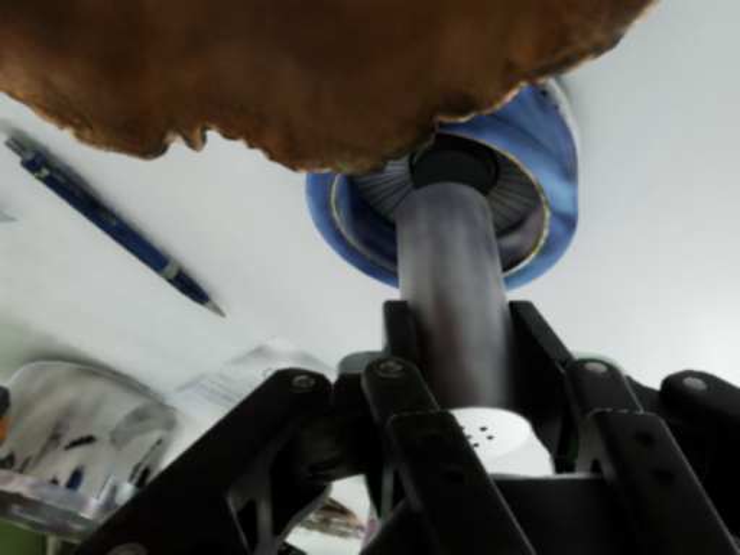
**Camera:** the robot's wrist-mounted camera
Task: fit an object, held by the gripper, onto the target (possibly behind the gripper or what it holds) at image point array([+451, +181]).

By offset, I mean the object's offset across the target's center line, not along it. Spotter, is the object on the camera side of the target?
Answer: Yes
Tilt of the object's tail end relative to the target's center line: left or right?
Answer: Right
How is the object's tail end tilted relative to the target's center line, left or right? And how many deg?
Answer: 12° right
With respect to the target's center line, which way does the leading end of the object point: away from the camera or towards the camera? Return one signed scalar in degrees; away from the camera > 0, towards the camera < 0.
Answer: 3
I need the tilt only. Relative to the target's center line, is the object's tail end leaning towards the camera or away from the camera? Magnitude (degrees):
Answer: 3° towards
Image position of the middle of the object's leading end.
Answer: (442, 218)
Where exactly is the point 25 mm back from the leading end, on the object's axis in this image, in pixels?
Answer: (449, 274)
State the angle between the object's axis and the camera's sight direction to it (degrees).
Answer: 45
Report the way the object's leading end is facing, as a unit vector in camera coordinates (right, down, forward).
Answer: [0.00, -0.76, 0.64]
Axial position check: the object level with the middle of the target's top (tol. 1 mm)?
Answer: No
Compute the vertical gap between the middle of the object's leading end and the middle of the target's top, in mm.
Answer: 20.2
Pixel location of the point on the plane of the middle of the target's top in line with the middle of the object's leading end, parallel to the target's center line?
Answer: (450, 177)
